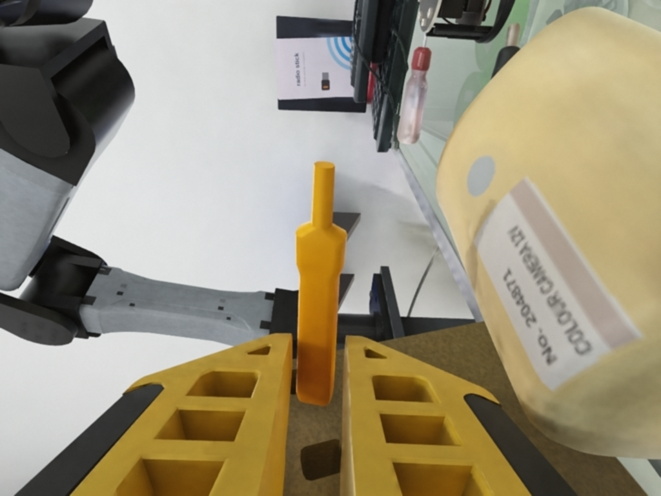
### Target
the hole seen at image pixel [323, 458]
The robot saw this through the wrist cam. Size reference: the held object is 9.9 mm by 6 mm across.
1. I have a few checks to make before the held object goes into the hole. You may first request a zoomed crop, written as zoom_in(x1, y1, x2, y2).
zoom_in(240, 216, 520, 496)
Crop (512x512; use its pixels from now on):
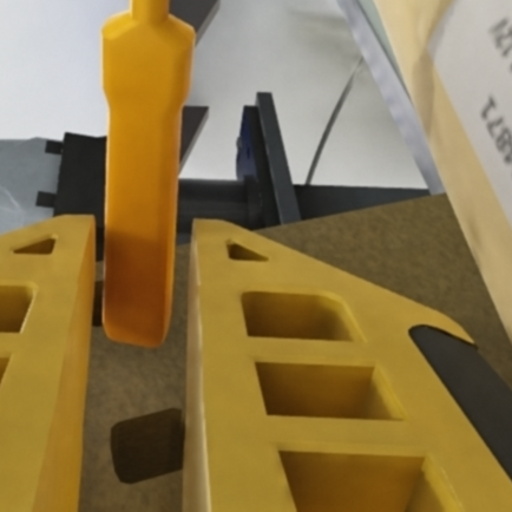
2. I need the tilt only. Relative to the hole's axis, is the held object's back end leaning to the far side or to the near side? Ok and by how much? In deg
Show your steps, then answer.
If it were straight, the held object would be seen about 31° from end-on
It's seen about 31° from end-on
Its back end leans 31 - 31 = 0°
Final answer: 0°
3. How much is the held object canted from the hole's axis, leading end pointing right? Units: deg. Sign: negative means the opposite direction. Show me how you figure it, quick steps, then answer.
Leading end at [136, 329]
50 mm back along its center line: [145, 70]
If it were straight, that would be at [146, 73]
The difference has a component of 0.7 px left
At about 9.28 px/mm, that's 0.7 / 9.28 = 0.1 mm
Its back end leans asin(0.1 / 50) = 0° that way
Final answer: 0
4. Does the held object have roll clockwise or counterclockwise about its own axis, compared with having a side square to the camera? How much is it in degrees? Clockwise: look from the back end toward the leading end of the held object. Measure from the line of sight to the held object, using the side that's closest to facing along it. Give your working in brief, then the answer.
Across its leading end, its midline runs from [106, 324] to [166, 334]
Square to the camera, that would run from [106, 328] to [166, 330]
So it's rolled about 9° clockwise
Final answer: clockwise, 9°
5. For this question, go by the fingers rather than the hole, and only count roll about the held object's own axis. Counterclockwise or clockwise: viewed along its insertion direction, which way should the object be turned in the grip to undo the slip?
It should be turned counterclockwise in the grip.
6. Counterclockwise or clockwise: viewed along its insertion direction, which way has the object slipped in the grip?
It has slipped clockwise in the grip.
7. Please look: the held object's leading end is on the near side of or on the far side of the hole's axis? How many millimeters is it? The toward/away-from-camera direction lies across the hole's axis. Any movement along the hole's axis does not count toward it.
far side, 9.4 mm
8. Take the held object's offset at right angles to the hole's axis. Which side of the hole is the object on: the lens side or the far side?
the far side
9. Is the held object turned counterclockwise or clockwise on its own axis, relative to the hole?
clockwise
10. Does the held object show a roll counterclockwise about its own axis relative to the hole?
no
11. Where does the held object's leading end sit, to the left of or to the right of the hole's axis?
left
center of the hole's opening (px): [152, 444]
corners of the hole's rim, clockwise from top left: [105, 425], [184, 404], [201, 464], [117, 488]
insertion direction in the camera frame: [-0.05, 0.80, 0.60]
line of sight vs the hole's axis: 23°
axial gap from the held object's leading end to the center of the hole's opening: 16.5 mm
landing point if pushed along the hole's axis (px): [134, 383]
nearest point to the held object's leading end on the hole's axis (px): [156, 392]
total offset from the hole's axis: 10.0 mm
